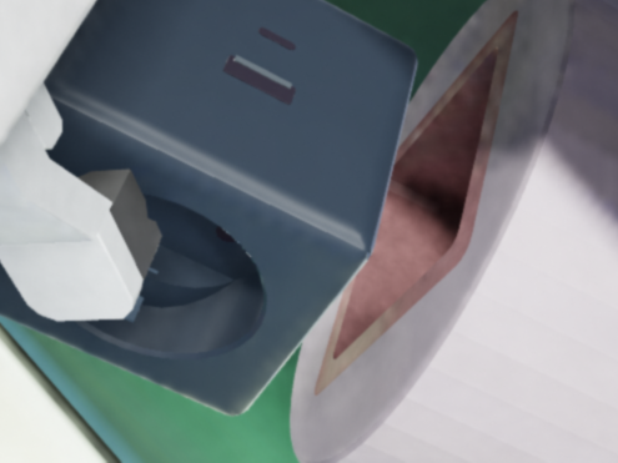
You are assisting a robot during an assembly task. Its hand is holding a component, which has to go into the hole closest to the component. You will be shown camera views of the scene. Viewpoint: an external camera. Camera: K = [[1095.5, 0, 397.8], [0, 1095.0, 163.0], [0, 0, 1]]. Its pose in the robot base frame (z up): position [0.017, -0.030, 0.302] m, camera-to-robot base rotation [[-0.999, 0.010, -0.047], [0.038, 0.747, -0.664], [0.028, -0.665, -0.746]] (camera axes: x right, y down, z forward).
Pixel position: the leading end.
(337, 236)
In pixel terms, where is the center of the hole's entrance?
(415, 203)
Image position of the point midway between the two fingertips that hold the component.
(175, 146)
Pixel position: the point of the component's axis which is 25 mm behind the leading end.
(218, 178)
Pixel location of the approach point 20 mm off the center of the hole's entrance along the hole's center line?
(336, 163)
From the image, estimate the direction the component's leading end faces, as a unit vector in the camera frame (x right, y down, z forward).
[0.87, 0.45, 0.21]
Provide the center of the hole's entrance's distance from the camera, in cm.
24.4 cm
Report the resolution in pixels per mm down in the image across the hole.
4.5
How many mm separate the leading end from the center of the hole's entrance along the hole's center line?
19 mm
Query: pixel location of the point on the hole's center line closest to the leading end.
(339, 165)
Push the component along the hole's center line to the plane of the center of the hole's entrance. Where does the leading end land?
(423, 278)
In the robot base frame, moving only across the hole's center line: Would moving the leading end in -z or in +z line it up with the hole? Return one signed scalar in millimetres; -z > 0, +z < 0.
15
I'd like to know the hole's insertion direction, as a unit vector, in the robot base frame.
[-0.87, 0.22, -0.43]
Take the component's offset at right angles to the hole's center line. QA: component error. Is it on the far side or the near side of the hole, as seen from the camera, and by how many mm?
Near side, 32 mm
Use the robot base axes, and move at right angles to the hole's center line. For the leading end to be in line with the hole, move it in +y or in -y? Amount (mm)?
31 mm -y
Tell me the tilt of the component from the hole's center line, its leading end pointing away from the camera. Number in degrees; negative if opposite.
-1
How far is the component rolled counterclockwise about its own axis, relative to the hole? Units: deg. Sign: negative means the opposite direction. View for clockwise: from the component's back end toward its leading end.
8
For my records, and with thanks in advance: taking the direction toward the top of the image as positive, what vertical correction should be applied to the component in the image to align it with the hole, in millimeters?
+13 mm
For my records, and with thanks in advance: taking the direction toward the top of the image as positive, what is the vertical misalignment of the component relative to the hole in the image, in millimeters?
-13 mm
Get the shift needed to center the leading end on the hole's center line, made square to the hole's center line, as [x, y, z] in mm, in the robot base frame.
[-0.5, -30.9, -14.6]
